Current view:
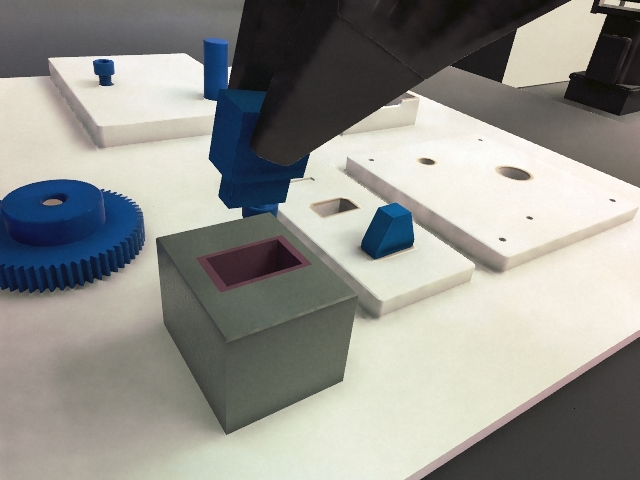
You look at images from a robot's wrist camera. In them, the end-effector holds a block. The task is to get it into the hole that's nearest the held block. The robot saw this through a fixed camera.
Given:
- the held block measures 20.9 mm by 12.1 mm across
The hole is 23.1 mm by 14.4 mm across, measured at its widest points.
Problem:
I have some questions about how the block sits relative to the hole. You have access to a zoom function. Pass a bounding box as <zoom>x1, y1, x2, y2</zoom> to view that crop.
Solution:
<zoom>160, 130, 370, 340</zoom>
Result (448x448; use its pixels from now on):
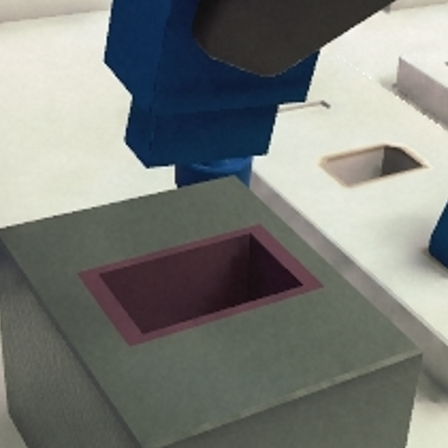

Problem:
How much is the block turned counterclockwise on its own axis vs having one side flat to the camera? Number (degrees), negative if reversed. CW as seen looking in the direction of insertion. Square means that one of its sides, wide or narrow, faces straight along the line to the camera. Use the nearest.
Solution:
35

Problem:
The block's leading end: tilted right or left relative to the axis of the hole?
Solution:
left

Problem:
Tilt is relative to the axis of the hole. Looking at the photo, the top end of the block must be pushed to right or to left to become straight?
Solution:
left
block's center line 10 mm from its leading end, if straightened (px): (195, 66)
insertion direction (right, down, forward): [-0.10, 0.84, 0.53]

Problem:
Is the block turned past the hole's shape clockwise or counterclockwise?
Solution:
counterclockwise

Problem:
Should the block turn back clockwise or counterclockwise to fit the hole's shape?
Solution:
clockwise
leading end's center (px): (193, 143)

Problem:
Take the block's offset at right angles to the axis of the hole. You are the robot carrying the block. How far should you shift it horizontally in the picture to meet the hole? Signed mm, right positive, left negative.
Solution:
+1.5 mm

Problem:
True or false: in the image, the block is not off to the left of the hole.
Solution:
False

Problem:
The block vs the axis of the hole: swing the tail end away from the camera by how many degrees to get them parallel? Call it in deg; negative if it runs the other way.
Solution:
3

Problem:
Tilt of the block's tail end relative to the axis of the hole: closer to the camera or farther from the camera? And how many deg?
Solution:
closer, 3°
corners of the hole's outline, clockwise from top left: (96, 273), (251, 233), (304, 286), (142, 334)
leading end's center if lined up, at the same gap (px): (205, 139)
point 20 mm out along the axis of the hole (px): (205, 144)
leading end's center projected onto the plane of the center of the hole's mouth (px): (189, 284)
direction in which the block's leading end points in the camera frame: [-0.27, 0.80, 0.54]
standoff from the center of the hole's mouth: 20.6 mm
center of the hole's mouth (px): (201, 279)
